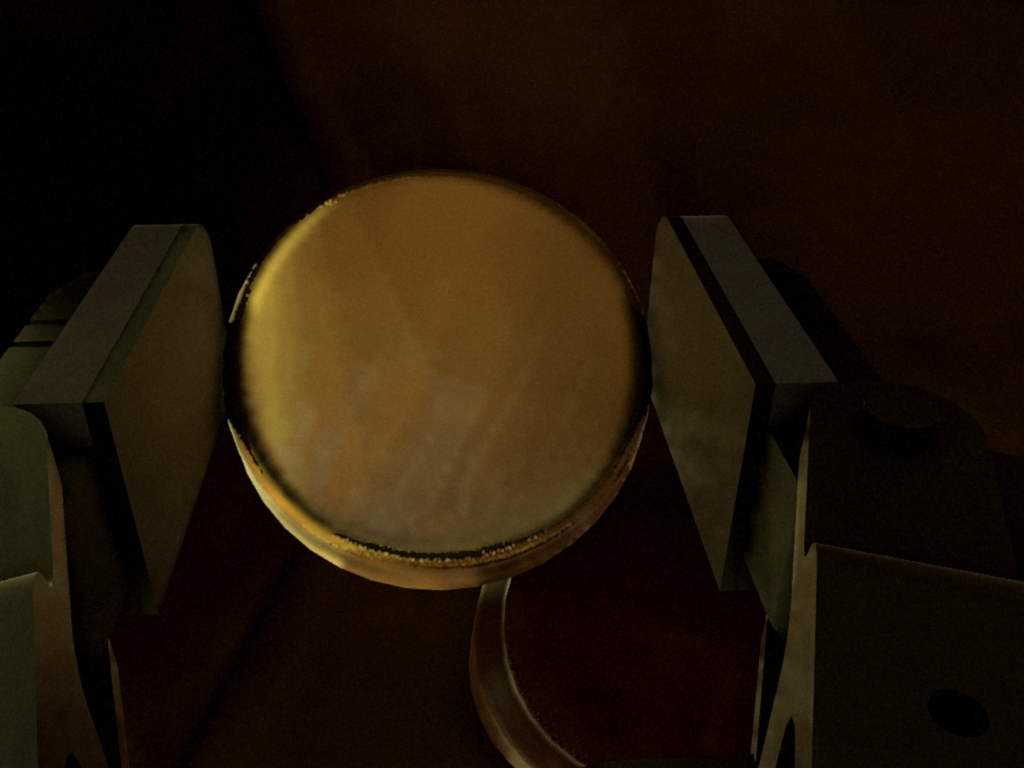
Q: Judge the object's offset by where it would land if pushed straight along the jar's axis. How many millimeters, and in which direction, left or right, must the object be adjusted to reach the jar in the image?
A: 31 mm, right
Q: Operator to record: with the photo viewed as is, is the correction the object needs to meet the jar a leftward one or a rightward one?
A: Rightward
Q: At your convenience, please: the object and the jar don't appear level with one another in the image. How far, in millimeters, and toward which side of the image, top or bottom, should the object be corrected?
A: Toward the bottom, 26 mm
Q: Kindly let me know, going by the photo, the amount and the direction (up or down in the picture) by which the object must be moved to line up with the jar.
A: Down, 26 mm
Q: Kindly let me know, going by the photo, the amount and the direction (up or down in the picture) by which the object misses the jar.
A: Up, 26 mm
